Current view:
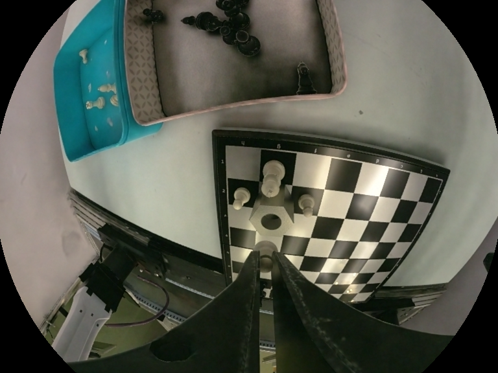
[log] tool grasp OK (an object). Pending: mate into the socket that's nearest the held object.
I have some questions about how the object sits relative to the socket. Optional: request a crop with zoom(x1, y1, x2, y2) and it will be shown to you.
zoom(190, 200, 340, 350)
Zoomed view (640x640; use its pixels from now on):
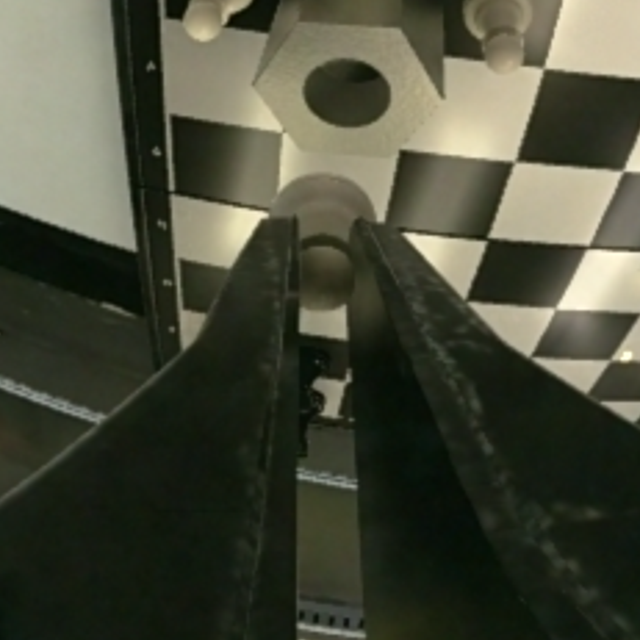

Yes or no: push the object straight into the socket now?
No. Swing the object's rear end 3.7° left and 27.8° to the far side, pivoting on its leading end. Move the object 4.8 mm to the far side. Then guide it straight in.
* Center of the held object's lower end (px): (321, 221)
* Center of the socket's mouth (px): (346, 94)
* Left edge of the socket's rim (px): (302, 87)
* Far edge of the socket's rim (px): (341, 127)
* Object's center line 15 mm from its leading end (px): (321, 262)
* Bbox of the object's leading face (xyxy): [267, 170, 375, 269]
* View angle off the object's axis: 21.2°
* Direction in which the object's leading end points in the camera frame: [0.09, 0.00, 1.00]
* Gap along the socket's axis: 36.6 mm
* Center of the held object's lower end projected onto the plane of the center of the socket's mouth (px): (347, 74)
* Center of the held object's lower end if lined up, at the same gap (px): (321, 241)
